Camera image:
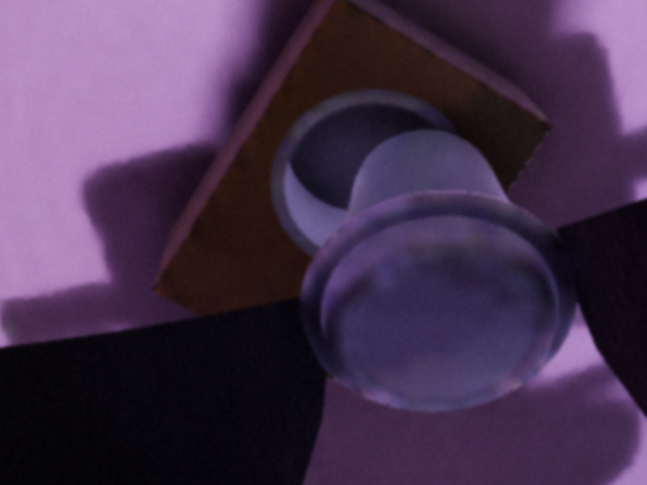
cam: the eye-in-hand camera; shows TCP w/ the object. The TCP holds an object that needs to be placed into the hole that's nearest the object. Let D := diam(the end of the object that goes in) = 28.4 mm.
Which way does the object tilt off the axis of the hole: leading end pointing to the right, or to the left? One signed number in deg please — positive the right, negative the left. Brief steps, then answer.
Leading end at (424, 188)
30 mm back along its center line: (436, 286)
If it were straight, that would be at (454, 270)
The difference has a component of 21.5 px to the left
At about 6.97 px/mm, that's 21.5 / 6.97 = 3.1 mm
Its back end leans asin(3.1 / 30) = 6° that way, so its leading end points to the right
Answer: 6
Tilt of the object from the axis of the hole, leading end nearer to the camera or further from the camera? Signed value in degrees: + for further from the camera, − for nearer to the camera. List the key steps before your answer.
If it were straight, the object would be seen about 25° from end-on
It's seen about 29° from end-on
Its back end leans 29 - 25 = 4° further from the camera, so its leading end points nearer to the camera
Answer: -4
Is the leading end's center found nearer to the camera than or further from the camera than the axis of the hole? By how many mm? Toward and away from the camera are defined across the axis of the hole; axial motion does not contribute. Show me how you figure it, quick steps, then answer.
Leading end at (424, 188), hole at (372, 185)
Gap along the axis ≈ 1.5 mm
Pushed straight in, it lands at (422, 185)
Its miss has a component of 14.1 px further from the camera
Scale that way ≈ 5.05 px/mm
Offset = 14.1 / 5.05 = 2.8 mm
Answer: further, 2.8 mm
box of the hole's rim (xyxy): [284, 102, 458, 261]
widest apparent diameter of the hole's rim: 174 px
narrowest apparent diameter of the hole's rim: 157 px
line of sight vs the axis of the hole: 24 degrees
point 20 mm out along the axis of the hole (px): (383, 235)
